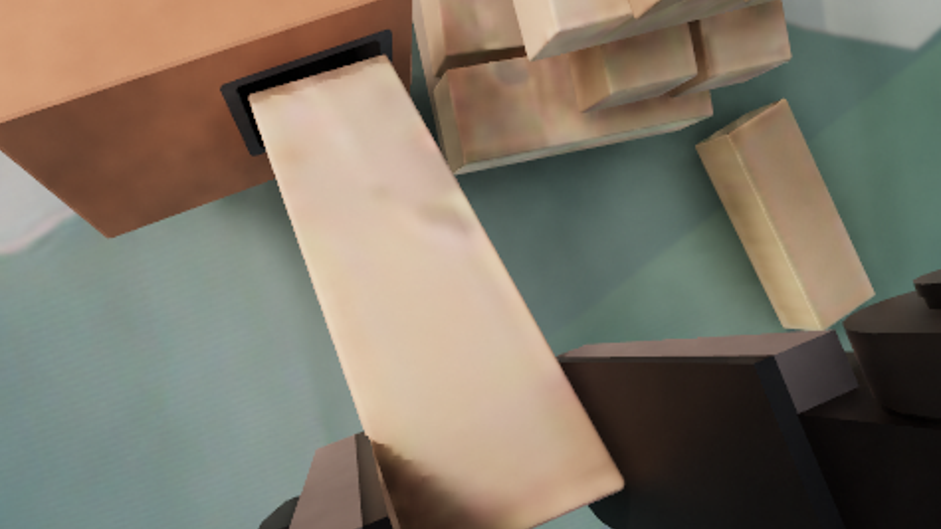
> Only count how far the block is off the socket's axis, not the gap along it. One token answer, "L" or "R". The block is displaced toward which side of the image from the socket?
R

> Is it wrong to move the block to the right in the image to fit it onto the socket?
Yes

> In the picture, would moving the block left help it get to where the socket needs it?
Yes

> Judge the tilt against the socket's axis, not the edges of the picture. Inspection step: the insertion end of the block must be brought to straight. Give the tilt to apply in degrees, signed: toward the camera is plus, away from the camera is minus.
6°
